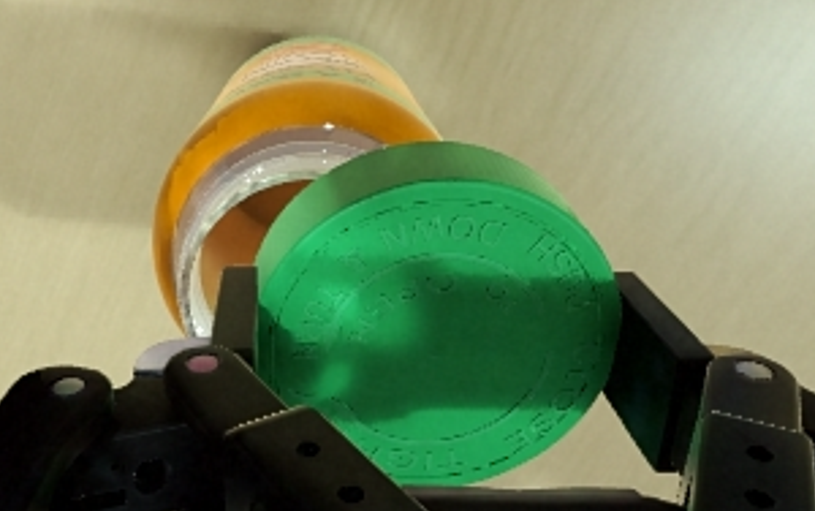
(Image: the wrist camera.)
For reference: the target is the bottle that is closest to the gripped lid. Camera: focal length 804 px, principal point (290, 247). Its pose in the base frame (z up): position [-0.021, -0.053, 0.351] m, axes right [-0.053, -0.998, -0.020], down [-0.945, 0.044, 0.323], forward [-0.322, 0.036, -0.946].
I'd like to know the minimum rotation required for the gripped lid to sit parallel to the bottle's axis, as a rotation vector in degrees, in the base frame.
[-2, 9, 0]
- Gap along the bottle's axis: 16.8 mm
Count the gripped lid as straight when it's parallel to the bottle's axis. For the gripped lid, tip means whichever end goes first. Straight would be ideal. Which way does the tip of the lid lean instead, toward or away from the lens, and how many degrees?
Toward the lens, 9°
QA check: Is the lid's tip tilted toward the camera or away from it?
The tip is tilted 9° toward the camera.
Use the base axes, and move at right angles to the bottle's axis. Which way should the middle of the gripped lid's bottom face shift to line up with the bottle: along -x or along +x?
-x
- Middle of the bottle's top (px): (313, 302)
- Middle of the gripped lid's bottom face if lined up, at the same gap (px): (314, 333)
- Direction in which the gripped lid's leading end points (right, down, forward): [-0.03, -0.46, 0.89]
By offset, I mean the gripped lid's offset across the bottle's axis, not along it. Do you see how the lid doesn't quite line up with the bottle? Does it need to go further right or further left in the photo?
It needs to go further left.
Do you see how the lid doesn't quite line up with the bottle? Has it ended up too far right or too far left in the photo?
It's ended up too far right.
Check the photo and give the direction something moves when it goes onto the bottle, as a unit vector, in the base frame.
[0.00, 0.00, -1.00]
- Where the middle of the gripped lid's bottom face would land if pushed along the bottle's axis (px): (409, 273)
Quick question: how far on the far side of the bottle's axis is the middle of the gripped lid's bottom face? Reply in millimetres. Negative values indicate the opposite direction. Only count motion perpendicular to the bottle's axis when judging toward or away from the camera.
-3.1
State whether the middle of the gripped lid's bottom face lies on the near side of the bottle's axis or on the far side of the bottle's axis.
Near side
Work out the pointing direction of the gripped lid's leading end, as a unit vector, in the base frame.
[0.15, 0.04, -0.99]
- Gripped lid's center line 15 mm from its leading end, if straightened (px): (429, 333)
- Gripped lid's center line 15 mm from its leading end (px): (432, 343)
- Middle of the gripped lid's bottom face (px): (419, 302)
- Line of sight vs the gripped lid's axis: 33°
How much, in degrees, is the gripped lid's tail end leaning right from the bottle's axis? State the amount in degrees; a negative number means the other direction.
1
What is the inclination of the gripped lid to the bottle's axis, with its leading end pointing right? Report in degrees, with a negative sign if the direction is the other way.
-1
